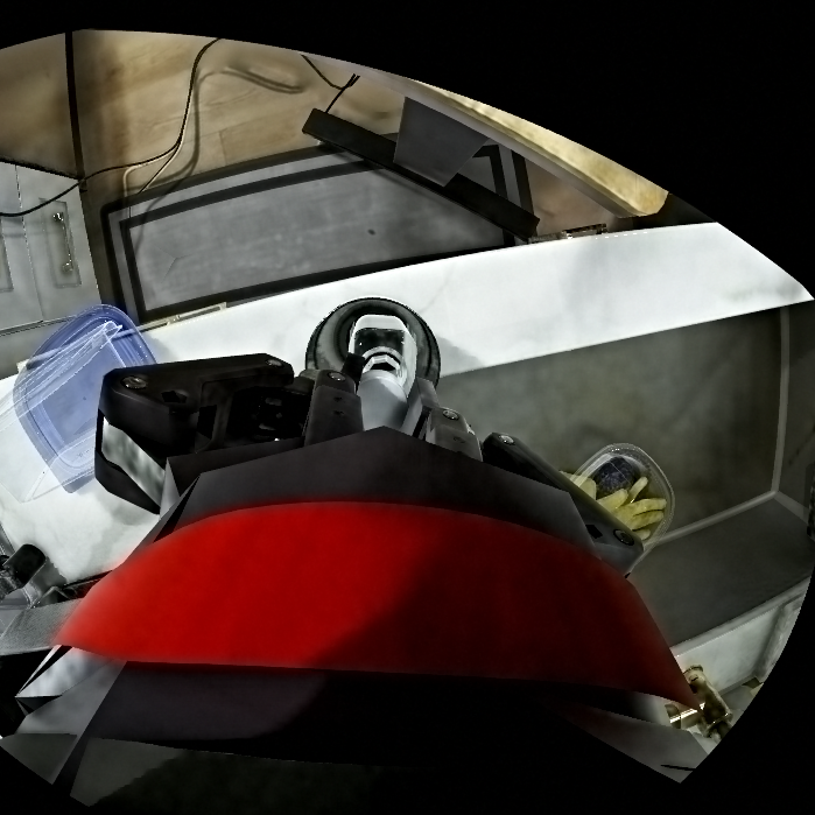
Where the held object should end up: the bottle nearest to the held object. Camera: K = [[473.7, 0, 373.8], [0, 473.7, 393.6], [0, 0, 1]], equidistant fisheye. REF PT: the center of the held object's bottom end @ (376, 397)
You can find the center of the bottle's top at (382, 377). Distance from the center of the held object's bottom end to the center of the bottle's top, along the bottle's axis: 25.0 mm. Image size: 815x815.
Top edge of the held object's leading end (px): (376, 369)
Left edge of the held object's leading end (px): (348, 397)
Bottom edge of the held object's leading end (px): (376, 424)
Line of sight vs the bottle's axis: 13°
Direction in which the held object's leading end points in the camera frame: [-0.01, -0.21, 0.98]
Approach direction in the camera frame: [-0.01, -0.25, 0.97]
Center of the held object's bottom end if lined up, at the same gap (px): (384, 391)
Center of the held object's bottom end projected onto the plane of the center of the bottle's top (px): (376, 383)
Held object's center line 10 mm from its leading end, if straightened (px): (377, 404)

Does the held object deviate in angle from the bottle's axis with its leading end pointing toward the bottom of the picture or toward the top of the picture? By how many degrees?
2° down

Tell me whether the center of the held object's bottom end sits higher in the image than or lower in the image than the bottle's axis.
Lower
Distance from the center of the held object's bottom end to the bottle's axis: 4 mm
